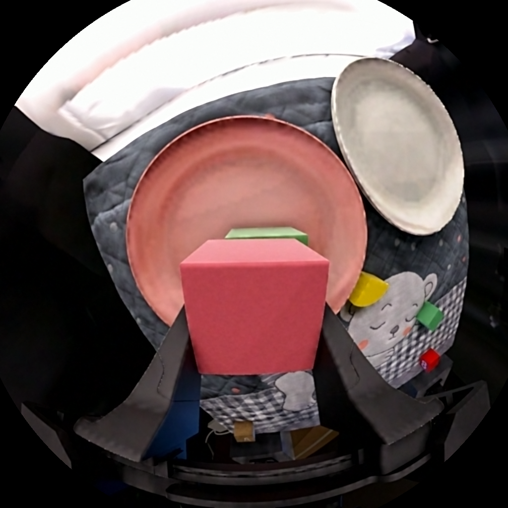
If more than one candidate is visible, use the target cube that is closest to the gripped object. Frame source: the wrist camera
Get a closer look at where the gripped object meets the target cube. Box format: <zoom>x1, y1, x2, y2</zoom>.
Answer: <zoom>150, 200, 350, 400</zoom>
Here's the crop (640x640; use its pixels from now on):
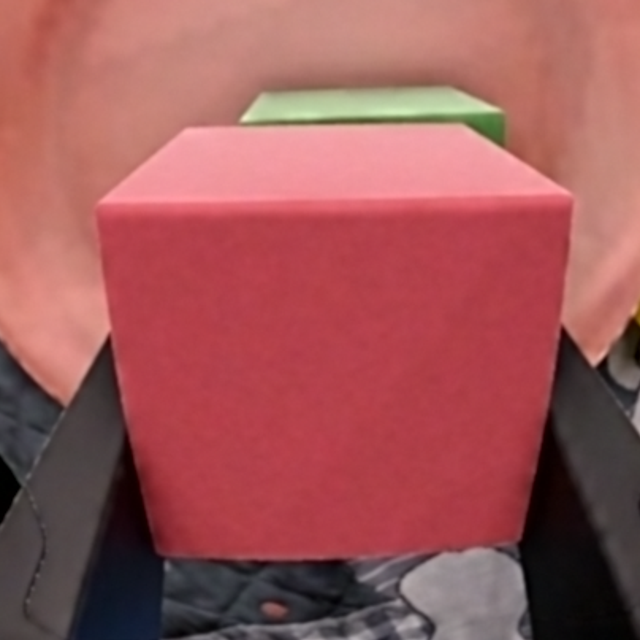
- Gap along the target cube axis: 3 mm
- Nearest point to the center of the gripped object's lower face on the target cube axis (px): (379, 252)
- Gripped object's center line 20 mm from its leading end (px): (330, 304)
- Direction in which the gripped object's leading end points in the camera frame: [-0.04, -0.23, 0.97]
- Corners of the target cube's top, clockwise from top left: (236, 120), (509, 110), (497, 351), (256, 365)
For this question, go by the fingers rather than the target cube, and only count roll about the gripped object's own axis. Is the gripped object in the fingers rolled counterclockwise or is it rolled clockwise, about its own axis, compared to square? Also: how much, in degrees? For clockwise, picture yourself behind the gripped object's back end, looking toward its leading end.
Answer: 1° clockwise
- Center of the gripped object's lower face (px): (326, 258)
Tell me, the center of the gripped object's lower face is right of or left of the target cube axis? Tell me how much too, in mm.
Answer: 10 mm left
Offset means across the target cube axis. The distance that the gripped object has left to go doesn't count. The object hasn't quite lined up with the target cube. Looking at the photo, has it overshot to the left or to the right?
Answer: It has overshot to the left.
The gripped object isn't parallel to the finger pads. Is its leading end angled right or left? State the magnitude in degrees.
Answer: 0°
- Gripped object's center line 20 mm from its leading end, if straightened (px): (329, 305)
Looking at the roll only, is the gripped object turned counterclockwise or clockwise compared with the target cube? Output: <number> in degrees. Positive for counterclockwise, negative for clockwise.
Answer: -1
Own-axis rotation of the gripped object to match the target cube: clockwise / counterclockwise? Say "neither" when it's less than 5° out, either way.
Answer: neither
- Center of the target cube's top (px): (377, 246)
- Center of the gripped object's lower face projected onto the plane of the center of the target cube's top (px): (326, 252)
